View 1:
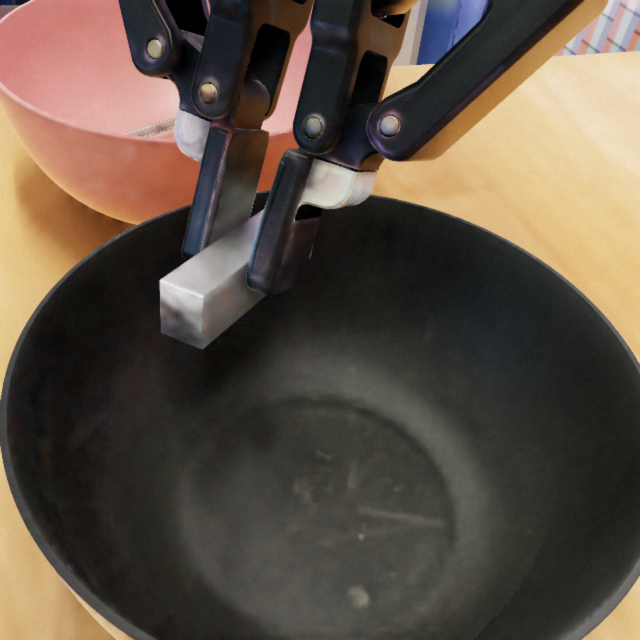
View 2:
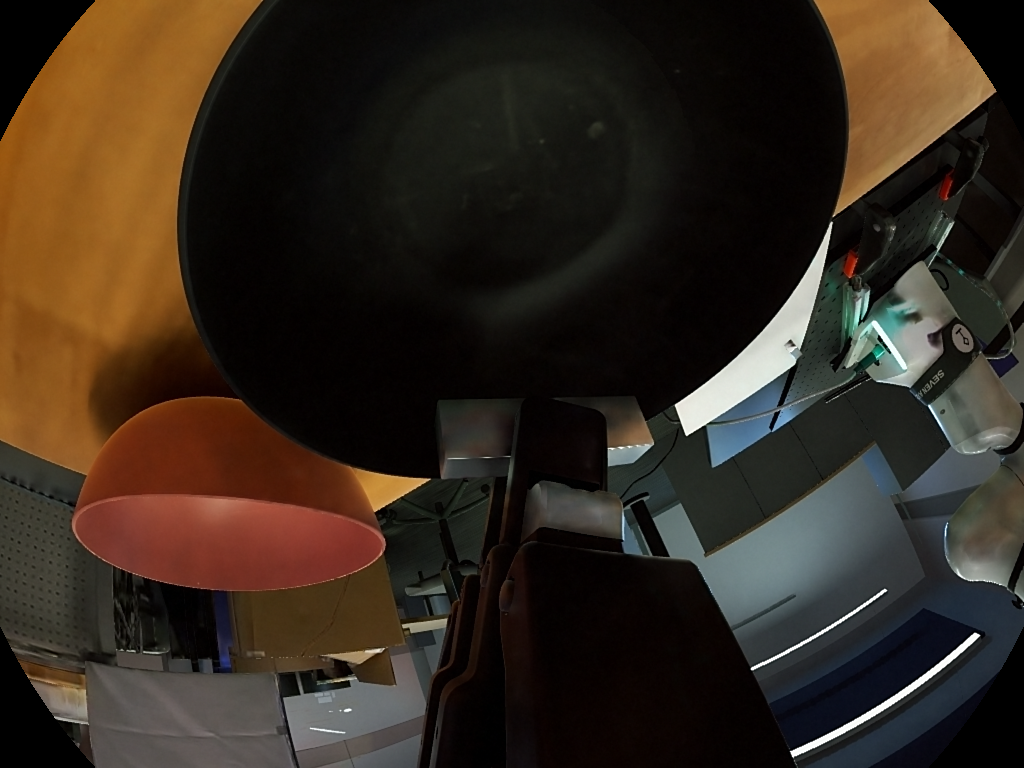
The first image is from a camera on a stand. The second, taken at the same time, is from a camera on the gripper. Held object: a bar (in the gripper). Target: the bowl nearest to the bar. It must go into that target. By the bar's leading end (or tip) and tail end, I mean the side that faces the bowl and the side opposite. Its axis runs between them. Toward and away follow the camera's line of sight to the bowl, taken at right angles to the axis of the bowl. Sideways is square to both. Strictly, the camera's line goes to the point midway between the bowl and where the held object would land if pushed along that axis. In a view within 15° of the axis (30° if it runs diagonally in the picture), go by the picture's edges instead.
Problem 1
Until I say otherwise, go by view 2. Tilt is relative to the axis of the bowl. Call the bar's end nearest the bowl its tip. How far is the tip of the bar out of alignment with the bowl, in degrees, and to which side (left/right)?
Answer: 8 degrees, right

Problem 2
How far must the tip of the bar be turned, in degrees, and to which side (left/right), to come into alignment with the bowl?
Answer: 8 degrees, left

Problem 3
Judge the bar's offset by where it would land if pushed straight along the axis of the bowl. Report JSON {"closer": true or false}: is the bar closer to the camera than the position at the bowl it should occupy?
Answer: {"closer": false}

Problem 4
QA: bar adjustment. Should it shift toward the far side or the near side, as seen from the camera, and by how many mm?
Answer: Near side, 23.9 mm

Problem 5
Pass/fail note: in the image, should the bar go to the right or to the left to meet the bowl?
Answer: To the right

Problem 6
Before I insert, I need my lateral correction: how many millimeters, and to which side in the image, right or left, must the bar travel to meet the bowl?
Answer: 27.2 mm, right
